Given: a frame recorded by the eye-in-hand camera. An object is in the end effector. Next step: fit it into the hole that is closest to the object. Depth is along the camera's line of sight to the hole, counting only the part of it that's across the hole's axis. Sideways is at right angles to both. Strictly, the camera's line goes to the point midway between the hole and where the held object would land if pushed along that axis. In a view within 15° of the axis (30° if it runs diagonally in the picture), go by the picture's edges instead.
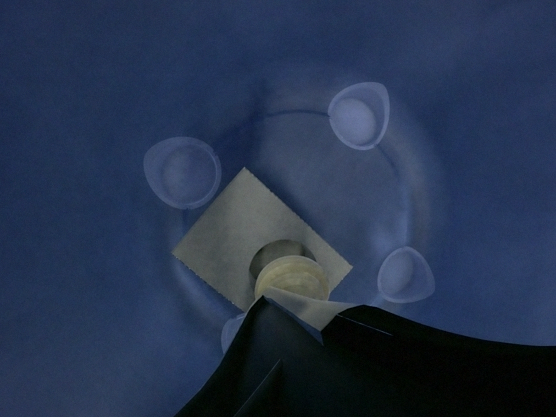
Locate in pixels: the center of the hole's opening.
(283, 273)
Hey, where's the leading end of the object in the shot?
(292, 288)
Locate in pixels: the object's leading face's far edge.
(306, 314)
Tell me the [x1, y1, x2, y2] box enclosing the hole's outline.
[248, 239, 317, 305]
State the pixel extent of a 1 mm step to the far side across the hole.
2.1
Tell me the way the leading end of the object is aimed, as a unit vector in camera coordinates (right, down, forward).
[-0.05, -0.22, 0.97]
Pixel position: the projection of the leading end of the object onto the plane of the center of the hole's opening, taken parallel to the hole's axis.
(282, 270)
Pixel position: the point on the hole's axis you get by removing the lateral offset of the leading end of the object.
(293, 292)
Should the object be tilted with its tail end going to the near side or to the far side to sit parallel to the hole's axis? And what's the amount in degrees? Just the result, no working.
near side, 5°
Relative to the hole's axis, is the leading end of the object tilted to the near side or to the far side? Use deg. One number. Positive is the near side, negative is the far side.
5
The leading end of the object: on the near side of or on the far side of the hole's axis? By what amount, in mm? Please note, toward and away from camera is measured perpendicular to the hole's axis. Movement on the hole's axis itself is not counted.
near side, 1.7 mm
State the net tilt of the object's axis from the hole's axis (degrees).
10°
